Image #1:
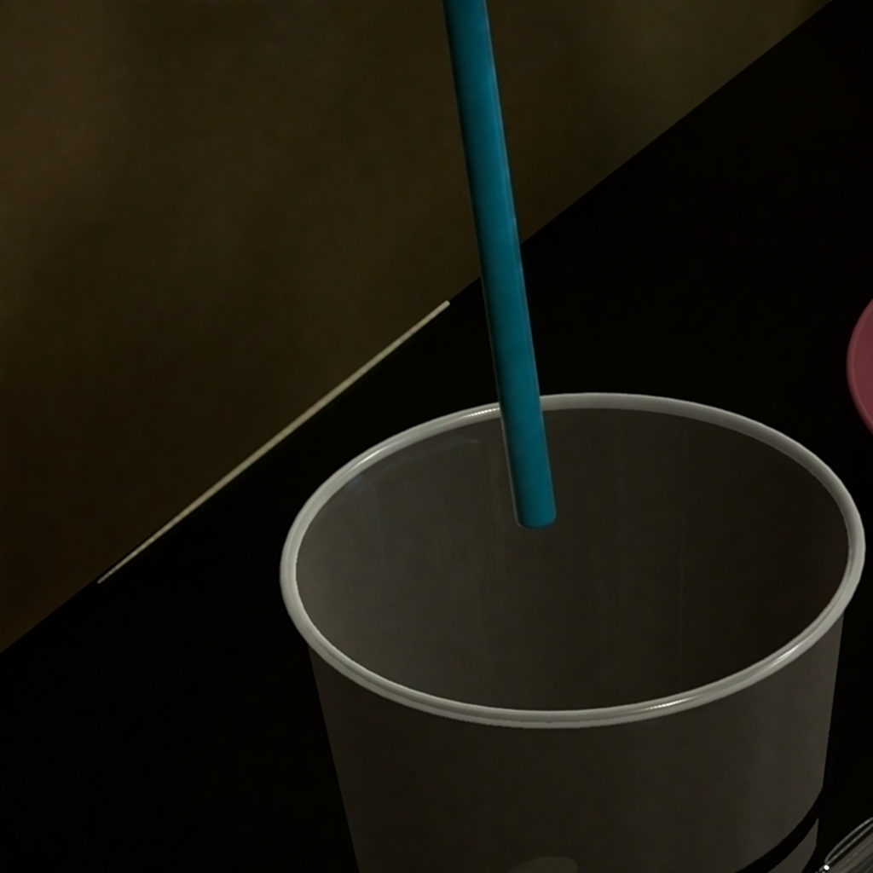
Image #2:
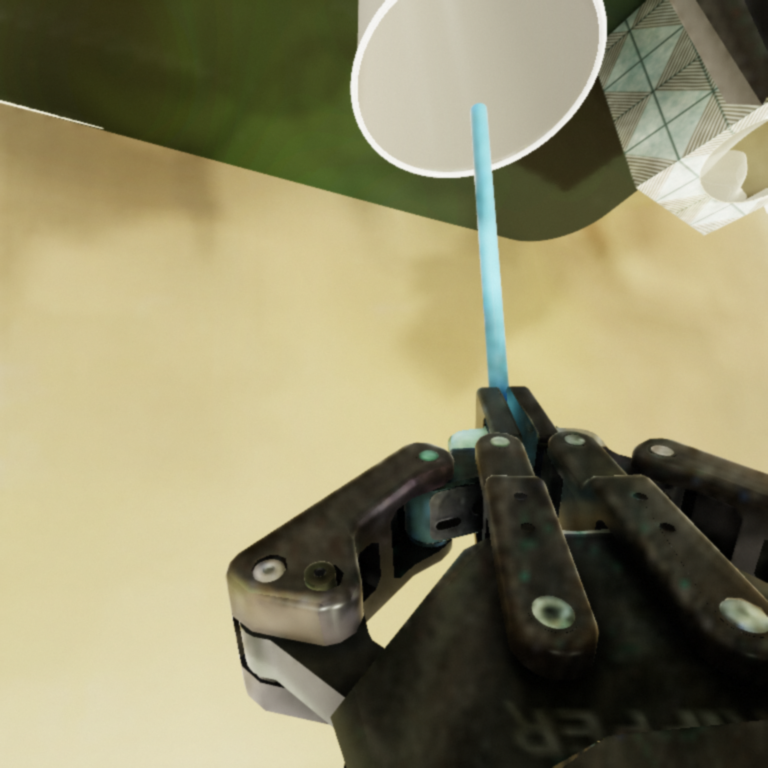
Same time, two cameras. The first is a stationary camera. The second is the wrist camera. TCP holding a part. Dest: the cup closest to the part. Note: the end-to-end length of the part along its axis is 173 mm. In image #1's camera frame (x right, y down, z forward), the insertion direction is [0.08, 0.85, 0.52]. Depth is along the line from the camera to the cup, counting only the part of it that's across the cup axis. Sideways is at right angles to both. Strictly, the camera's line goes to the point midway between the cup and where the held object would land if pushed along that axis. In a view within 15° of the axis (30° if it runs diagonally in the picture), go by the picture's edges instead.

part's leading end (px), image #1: (536, 522)
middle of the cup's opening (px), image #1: (571, 542)
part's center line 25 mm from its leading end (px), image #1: (517, 387)
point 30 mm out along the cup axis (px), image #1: (560, 389)
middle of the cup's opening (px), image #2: (475, 87)
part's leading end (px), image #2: (478, 108)
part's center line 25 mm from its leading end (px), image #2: (482, 160)
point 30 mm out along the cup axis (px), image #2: (488, 145)
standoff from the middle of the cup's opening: 4.9 mm
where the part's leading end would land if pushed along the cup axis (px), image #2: (476, 99)
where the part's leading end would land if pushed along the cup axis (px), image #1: (538, 547)
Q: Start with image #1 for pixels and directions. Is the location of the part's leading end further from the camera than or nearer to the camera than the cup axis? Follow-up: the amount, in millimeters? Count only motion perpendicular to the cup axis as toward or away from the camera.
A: 0.6 mm nearer
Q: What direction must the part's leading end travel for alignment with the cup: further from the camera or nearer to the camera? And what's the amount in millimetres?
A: 0.6 mm further
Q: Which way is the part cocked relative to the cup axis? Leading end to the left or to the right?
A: right
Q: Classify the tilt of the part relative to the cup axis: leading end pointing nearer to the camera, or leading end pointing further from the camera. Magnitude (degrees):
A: 6.0° nearer
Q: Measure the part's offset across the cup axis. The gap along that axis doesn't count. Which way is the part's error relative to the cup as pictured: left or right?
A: Left
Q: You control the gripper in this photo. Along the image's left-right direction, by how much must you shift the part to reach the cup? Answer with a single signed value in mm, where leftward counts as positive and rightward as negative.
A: -5.5 mm
